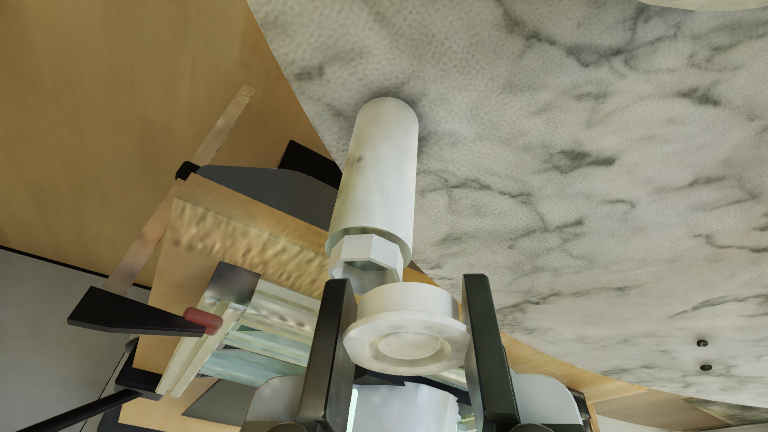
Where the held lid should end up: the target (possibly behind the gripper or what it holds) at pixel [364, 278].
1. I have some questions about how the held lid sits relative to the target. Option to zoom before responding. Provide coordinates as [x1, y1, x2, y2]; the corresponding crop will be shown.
[230, 150, 510, 430]
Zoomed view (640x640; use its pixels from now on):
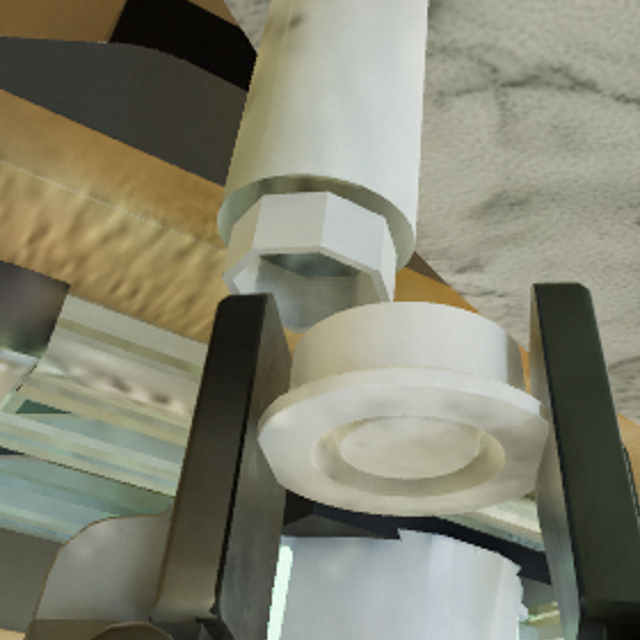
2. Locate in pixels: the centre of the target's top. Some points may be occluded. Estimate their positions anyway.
(307, 292)
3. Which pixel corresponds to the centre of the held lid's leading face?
(406, 363)
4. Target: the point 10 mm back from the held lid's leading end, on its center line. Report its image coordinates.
(407, 441)
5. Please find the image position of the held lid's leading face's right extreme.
(519, 370)
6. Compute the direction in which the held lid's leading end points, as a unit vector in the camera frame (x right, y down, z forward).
[0.03, -0.72, 0.69]
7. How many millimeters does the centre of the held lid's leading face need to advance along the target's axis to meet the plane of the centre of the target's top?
9.3 mm
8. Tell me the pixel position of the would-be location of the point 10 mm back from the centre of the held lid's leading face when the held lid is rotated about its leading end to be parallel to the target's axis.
(401, 442)
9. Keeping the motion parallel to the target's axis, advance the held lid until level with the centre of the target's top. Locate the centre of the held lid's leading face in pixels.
(409, 298)
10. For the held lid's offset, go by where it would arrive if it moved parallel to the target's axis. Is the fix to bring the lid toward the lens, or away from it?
Away from the lens, 1.2 mm.
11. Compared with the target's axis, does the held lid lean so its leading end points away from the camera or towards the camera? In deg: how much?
3° away
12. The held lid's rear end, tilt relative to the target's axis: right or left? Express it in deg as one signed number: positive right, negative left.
3
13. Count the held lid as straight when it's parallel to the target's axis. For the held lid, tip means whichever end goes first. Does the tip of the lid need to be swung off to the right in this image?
Yes.
